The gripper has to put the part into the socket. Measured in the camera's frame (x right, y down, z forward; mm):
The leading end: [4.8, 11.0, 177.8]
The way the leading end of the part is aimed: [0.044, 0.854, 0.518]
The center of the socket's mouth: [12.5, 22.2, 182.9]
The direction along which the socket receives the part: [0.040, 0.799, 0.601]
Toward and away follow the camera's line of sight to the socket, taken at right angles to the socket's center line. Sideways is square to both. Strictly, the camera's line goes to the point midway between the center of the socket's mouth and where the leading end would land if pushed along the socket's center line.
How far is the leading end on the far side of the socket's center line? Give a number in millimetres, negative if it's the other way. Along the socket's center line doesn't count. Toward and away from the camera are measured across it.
2
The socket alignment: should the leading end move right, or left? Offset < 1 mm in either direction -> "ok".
right
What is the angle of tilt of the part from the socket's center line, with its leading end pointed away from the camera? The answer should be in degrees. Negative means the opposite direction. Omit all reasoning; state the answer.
-5.7
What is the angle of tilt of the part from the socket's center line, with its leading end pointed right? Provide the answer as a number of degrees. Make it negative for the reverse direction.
0.4
